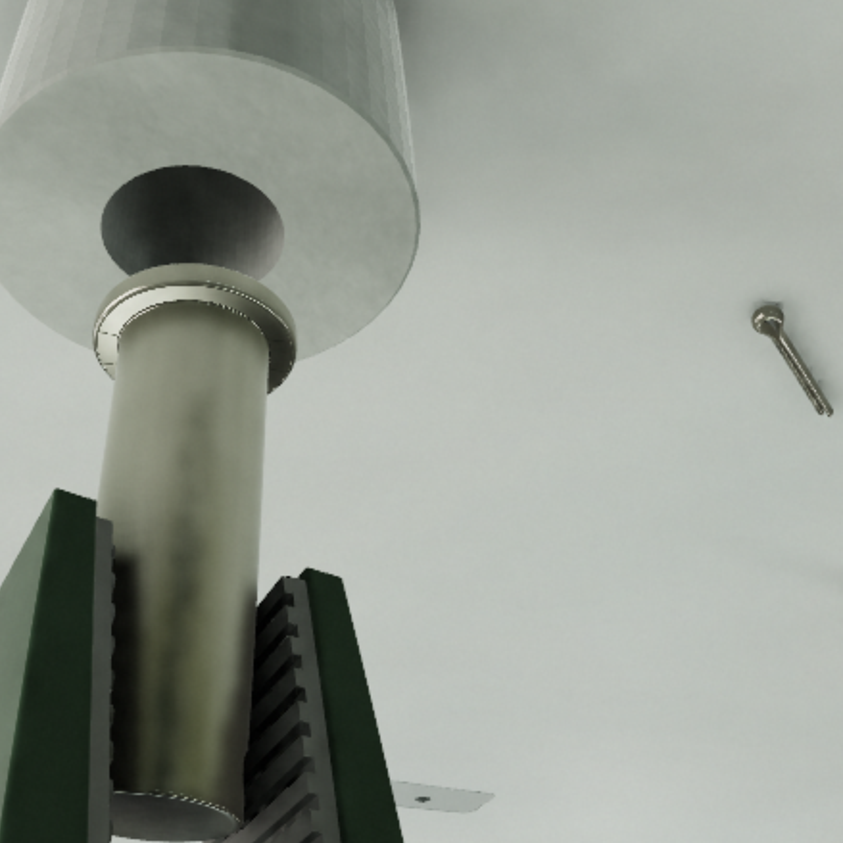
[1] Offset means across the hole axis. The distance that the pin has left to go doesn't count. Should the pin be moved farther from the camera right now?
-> Yes
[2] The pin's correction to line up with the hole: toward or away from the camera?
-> Away
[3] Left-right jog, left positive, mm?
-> 2 mm
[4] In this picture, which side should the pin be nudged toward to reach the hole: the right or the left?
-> It should be nudged toward the left.
